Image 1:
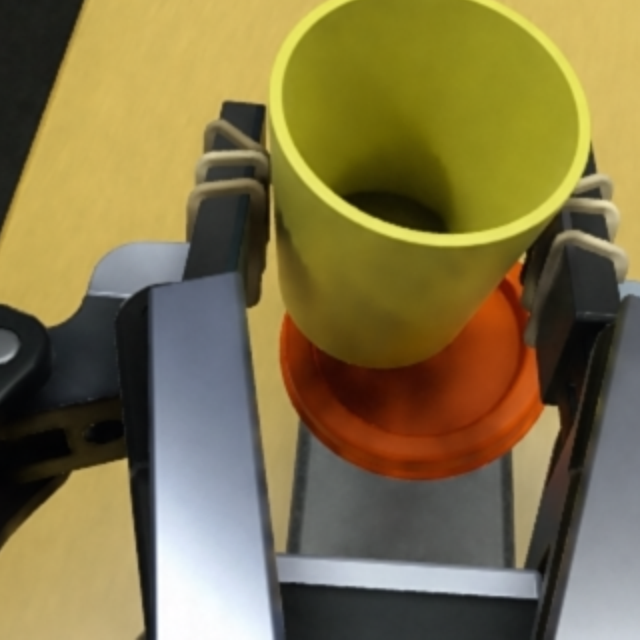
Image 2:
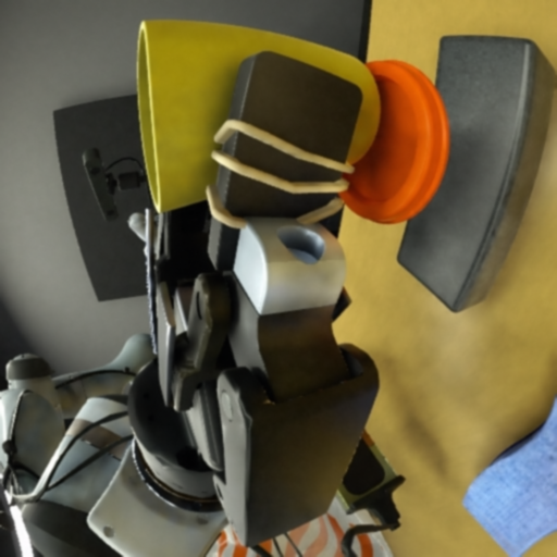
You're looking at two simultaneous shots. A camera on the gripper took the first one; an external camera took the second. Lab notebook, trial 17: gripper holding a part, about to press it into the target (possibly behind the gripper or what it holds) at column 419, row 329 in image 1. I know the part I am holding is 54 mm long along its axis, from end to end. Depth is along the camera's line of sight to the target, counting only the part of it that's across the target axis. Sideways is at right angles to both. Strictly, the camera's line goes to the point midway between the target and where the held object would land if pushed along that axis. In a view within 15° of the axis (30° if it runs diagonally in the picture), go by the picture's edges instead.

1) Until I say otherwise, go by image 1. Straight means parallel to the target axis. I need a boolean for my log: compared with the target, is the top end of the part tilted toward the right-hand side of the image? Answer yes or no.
yes
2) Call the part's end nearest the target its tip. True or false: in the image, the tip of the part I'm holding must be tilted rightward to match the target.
True
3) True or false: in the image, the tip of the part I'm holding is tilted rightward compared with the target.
False
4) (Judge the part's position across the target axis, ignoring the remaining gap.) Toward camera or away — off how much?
8 mm away from the camera.
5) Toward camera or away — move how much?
8 mm toward the camera.
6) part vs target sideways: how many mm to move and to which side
8 mm, right
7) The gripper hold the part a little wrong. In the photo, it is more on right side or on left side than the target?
Left side
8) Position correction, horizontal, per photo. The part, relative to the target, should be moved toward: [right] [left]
Right
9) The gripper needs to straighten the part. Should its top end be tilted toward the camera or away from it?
away
